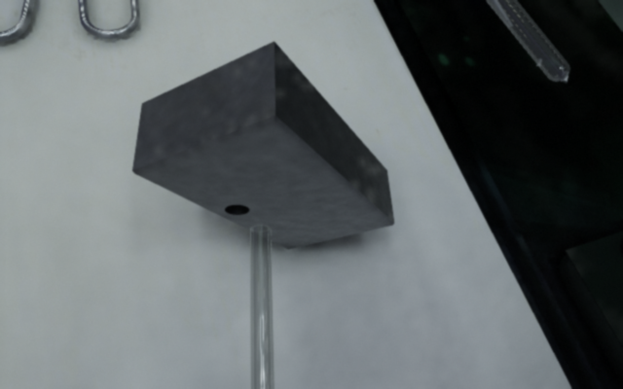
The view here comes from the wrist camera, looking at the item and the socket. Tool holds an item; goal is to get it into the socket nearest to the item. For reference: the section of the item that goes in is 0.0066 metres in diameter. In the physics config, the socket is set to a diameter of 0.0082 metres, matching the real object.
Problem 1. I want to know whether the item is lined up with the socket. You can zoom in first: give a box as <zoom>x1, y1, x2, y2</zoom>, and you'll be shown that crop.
<zoom>170, 160, 330, 320</zoom>
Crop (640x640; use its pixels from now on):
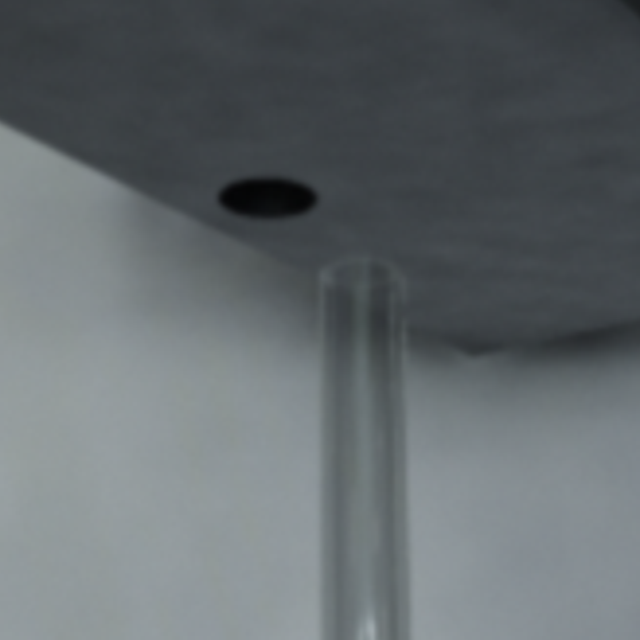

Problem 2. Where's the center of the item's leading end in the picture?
[361, 273]

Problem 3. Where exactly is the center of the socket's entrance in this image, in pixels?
[268, 198]

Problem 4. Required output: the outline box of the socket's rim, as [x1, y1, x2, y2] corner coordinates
[218, 178, 318, 218]

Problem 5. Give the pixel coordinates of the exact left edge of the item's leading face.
[319, 273]

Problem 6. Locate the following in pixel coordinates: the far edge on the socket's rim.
[269, 218]

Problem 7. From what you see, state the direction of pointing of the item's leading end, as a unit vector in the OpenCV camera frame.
[-0.06, -0.90, 0.43]

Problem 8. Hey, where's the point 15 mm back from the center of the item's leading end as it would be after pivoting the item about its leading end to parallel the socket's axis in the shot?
[361, 455]

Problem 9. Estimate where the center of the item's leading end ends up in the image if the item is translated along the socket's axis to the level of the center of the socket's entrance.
[361, 183]

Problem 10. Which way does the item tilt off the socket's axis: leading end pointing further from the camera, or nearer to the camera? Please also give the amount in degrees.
0°

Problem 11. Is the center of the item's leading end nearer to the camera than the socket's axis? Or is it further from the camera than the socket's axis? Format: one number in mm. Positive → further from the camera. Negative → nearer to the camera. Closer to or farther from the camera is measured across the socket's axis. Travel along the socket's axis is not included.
-3

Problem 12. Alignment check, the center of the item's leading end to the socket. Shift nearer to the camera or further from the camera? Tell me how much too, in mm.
3 mm further

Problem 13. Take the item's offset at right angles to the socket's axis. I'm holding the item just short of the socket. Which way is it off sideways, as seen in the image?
Right.

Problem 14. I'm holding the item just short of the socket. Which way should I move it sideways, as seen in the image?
Left.
